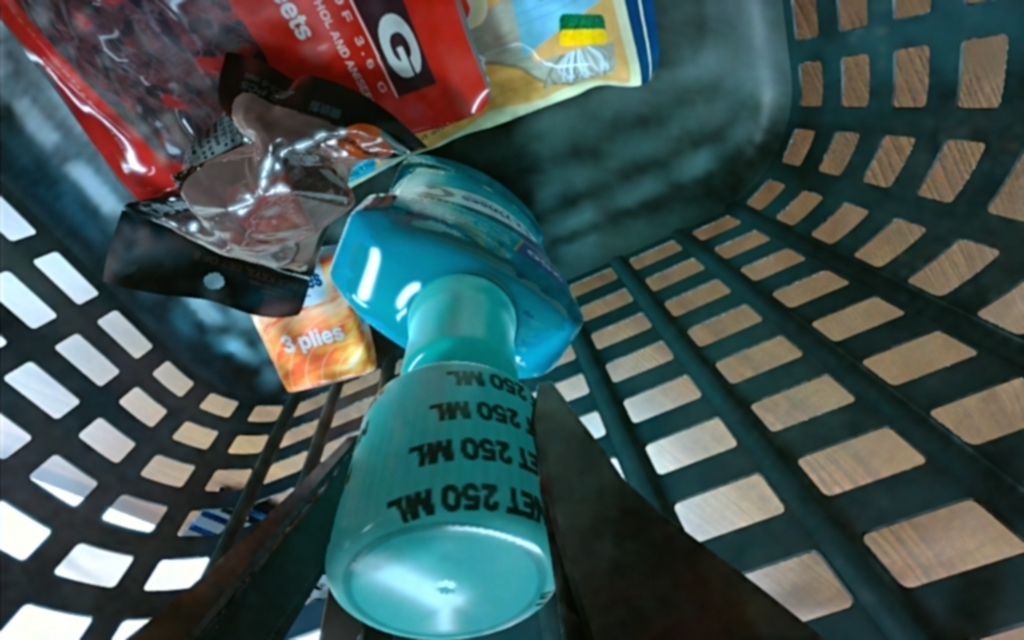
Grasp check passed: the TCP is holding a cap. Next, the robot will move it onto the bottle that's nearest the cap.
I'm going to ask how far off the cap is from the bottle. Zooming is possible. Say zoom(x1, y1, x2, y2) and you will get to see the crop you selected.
zoom(250, 230, 660, 640)
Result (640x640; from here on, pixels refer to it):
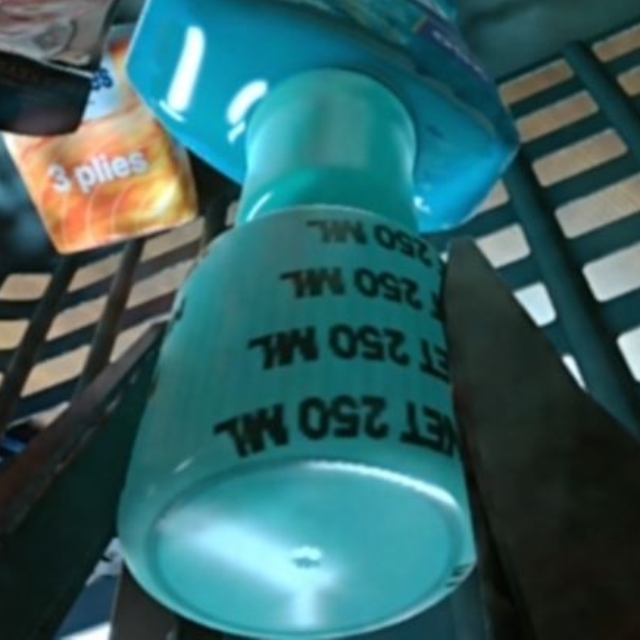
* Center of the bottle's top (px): [327, 253]
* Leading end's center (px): [322, 312]
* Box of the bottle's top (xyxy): [231, 172, 420, 325]
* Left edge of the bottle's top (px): [231, 251]
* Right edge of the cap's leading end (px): [459, 316]
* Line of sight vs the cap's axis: 44°
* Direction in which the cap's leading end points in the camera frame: [-0.06, -0.49, 0.87]
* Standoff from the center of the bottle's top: 0.0081 m
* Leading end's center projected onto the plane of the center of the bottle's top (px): [324, 270]
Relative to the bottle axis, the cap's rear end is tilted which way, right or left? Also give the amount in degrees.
1° left
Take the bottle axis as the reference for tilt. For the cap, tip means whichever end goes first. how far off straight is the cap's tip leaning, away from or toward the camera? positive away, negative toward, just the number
-2°
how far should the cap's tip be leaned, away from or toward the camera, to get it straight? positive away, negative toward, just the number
+2°
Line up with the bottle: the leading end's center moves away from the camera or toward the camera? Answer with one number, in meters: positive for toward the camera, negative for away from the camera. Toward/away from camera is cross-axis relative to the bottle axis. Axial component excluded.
0.0026
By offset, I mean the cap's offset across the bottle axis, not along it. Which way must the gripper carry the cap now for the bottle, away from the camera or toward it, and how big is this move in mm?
Toward the camera, 2.6 mm.
